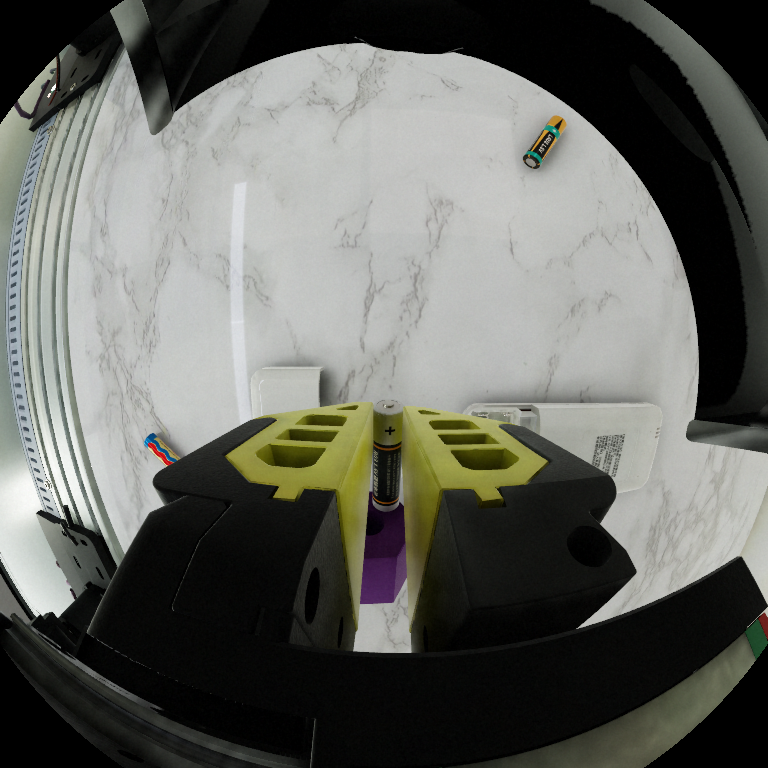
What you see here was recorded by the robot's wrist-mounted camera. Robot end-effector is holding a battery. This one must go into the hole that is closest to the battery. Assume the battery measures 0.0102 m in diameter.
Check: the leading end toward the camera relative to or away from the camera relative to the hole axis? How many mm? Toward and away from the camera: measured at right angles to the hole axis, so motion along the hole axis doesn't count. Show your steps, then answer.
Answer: Leading end at (385, 503), hole at (369, 522)
Gap along the axis ≈ 0.8 mm
Pushed straight in, it lands at (385, 504)
Its miss has a component of 18.2 px away from the camera
Scale that way ≈ 2.11 px/mm
Offset = 18.2 / 2.11 = 8.6 mm
Answer: 8.6 mm away
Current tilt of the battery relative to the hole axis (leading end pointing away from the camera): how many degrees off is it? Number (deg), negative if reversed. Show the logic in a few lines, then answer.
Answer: Leading end at (385, 503)
30 mm back along its center line: (387, 441)
If it were straight, that would be at (386, 446)
The difference has a component of 5.6 px away from the camera
At about 2.07 px/mm, that's 5.6 / 2.07 = 2.7 mm
Its tail end leans asin(2.7 / 30) = 5° that way, so its leading end points toward the camera
Answer: -5
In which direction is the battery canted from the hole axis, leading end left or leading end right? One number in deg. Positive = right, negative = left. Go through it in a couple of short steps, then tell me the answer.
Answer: Leading end at (385, 503)
30 mm back along its center line: (387, 441)
If it were straight, that would be at (386, 446)
The difference has a component of 1.4 px right
At about 3.09 px/mm, that's 1.4 / 3.09 = 0.5 mm
Its tail end leans asin(0.5 / 30) = 1° that way, so its leading end points left
Answer: -1
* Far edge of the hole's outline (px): (369, 510)
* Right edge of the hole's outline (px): (384, 522)
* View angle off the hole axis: 34°
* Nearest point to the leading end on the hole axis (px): (369, 521)
